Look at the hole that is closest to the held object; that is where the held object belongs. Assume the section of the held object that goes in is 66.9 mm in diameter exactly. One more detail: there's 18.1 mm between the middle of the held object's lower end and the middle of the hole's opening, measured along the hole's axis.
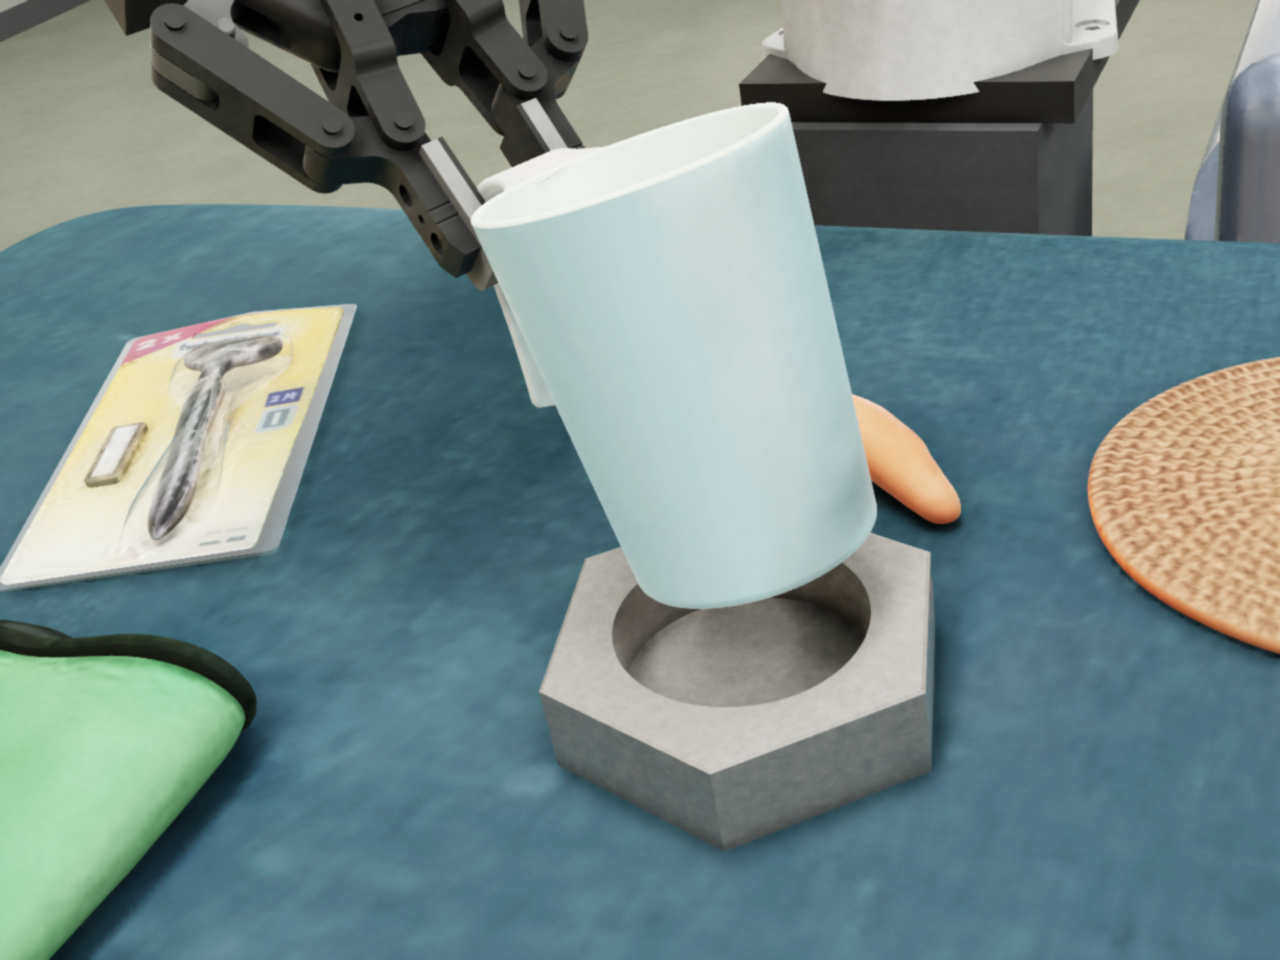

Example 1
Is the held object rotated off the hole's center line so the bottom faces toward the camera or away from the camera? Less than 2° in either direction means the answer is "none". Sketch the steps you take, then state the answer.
If it were straight, the held object would be seen about 54° from end-on
It's seen about 66° from end-on
Its upper end leans 66 - 54 = 12° away from the camera, so its bottom points toward the camera
So: Toward
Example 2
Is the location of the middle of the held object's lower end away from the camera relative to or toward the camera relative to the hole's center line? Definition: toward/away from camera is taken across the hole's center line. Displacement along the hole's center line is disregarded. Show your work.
Bottom at [757, 547], hole at [740, 618]
Gap along the axis ≈ 18.1 mm
Pushed straight in, it lands at [765, 602]
Its miss has a component of 12.0 px away from the camera
Scale that way ≈ 2.37 px/mm
Offset = 12.0 / 2.37 = 5.1 mm
So: Away
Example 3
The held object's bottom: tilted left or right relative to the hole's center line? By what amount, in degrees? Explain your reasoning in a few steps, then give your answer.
Bottom at [757, 547]
50 mm back along its center line: [698, 372]
If it were straight, that would be at [733, 380]
The difference has a component of 33.8 px left
At about 4.12 px/mm, that's 33.8 / 4.12 = 8.2 mm
Its upper end leans asin(8.2 / 50) = 9° that way, so its bottom points right
So: 9° right
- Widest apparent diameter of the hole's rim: 260 px
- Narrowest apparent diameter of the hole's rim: 163 px
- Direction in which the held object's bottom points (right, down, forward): [0.32, 0.88, 0.34]
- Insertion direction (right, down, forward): [0.16, 0.83, 0.54]
